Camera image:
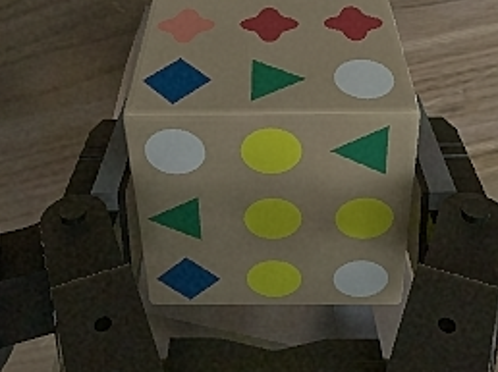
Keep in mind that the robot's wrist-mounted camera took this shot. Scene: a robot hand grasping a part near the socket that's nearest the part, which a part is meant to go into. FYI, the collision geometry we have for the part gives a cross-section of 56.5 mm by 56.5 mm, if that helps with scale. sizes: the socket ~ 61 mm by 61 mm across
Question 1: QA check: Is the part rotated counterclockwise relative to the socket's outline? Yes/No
No

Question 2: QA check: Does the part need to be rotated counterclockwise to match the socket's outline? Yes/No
Yes

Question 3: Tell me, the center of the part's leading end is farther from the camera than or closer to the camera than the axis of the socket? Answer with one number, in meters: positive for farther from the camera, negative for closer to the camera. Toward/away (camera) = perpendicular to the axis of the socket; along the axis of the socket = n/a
-0.0041

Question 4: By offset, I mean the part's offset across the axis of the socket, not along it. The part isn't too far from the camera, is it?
No, it isn't.

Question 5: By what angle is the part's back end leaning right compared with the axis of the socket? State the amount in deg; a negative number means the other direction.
-17

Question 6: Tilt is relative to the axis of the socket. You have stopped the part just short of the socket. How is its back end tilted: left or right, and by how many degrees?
Left, 17°

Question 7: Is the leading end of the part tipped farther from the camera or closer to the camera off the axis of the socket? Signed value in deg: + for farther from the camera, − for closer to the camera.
13

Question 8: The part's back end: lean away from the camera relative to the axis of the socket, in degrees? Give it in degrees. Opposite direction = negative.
-13
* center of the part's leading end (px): (273, 203)
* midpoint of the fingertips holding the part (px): (271, 135)
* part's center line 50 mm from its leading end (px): (269, 47)
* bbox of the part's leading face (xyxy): [149, 124, 402, 307]
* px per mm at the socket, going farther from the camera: 2.7
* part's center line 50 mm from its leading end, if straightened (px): (344, 44)
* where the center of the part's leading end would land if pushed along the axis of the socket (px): (254, 245)
